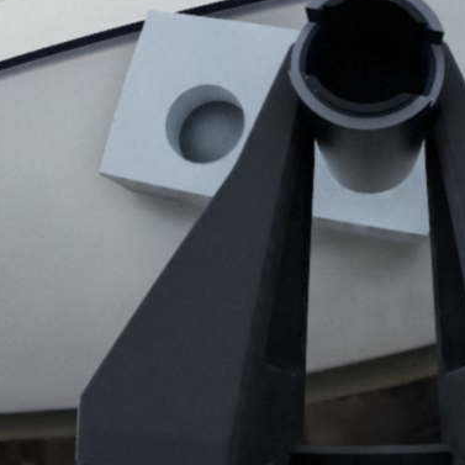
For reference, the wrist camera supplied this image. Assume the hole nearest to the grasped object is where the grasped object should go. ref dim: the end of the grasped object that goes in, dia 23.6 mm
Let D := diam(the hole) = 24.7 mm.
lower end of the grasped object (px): (370, 146)
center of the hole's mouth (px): (368, 151)
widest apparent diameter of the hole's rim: 86 px
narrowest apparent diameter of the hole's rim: 83 px
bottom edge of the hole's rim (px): (368, 194)
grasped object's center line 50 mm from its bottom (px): (367, 75)
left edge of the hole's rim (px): (325, 151)
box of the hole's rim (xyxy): [325, 110, 411, 194]

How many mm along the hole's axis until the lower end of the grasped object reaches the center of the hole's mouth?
Unclear from nearly end-on: probably 10 to 28 mm. A side view would settle it.
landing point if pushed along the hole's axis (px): (369, 168)
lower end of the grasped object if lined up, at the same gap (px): (369, 126)

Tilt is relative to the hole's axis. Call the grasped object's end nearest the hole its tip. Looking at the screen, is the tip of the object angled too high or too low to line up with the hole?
Too high

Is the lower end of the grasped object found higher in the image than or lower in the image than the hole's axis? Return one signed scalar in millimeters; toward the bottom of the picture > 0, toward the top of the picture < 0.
5.1

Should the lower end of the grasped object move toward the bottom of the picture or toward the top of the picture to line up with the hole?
up

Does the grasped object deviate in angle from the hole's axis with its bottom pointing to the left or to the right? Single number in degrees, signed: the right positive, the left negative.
1
